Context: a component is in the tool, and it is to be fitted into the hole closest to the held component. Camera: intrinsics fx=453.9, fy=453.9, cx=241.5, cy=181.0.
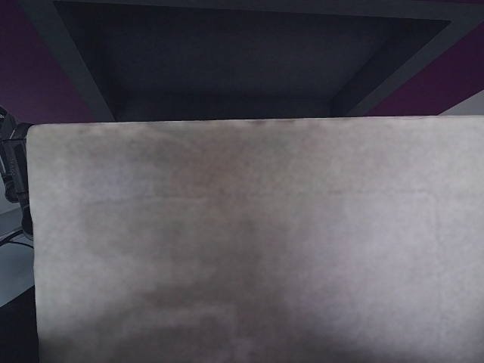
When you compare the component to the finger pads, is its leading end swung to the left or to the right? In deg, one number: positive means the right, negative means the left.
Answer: -1
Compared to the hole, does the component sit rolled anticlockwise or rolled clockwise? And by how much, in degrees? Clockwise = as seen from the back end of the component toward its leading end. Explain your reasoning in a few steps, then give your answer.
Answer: Across its leading end, its midline runs from [98, 128] to [411, 121]
Matched to the hole, that would run from [92, 127] to [403, 121]
So it's rolled about 7° anticlockwise
Answer: anticlockwise, 7°
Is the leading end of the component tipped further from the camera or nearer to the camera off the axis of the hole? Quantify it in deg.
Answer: nearer, 15°
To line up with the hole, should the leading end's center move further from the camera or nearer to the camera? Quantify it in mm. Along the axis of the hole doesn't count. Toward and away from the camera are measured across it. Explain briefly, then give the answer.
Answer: Leading end at [254, 124], hole at [239, 85]
Gap along the axis ≈ 15.2 mm
Pushed straight in, it lands at [253, 68]
Its miss has a component of 16.5 px nearer to the camera
Scale that way ≈ 1.4 px/mm
Offset = 16.5 / 1.4 = 11.8 mm
Answer: further, 11.8 mm
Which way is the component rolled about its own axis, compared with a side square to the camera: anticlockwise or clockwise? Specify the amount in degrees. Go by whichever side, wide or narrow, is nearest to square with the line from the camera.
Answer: clockwise, 2°
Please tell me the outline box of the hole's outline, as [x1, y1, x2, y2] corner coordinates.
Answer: [51, 0, 453, 126]
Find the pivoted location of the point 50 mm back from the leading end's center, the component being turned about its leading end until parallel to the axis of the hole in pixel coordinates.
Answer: [258, 327]
